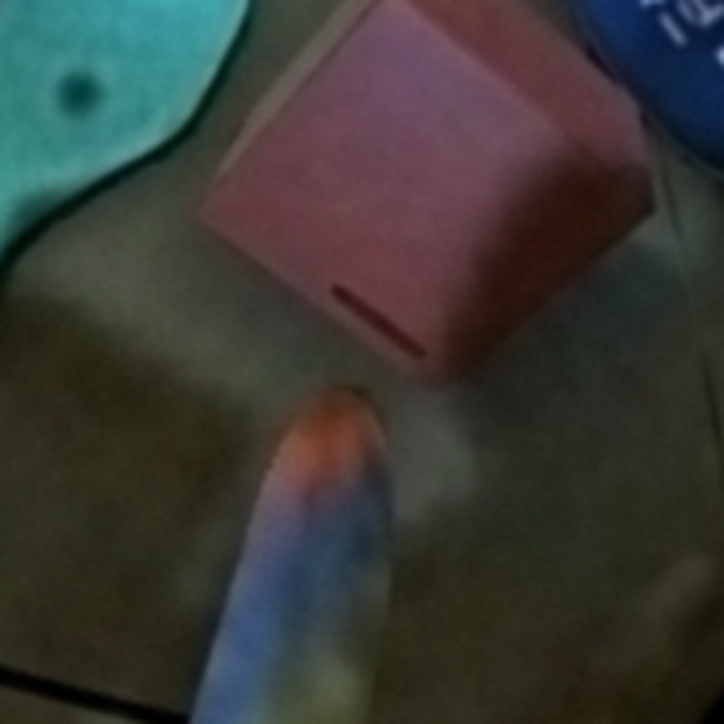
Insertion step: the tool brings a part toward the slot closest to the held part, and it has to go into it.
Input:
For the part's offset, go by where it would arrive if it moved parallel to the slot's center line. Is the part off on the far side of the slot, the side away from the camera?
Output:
Yes
